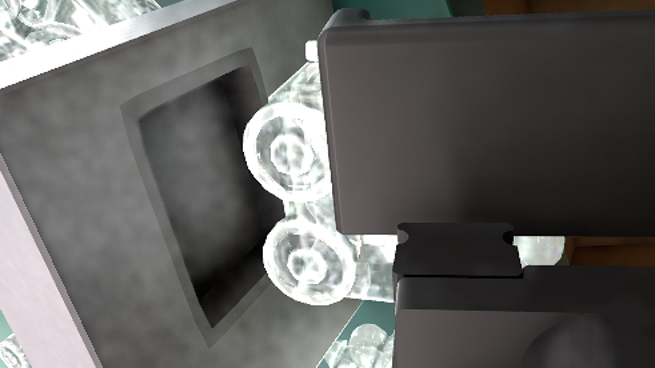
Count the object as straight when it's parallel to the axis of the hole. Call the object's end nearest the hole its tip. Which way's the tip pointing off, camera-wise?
Toward the camera.

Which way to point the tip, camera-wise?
Away from the camera.

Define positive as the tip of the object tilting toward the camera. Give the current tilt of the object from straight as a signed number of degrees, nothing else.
15.7

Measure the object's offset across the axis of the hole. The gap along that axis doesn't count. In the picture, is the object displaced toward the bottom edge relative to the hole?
No

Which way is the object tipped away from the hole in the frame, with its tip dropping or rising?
dropping

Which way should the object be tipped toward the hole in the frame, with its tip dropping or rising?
rising

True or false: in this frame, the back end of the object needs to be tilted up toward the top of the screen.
False

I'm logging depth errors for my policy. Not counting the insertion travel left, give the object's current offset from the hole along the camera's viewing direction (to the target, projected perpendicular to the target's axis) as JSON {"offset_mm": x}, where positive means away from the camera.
{"offset_mm": 6.0}

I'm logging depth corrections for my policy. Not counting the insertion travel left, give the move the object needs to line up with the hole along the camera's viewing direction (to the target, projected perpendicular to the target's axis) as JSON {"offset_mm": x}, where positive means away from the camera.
{"offset_mm": -6.0}
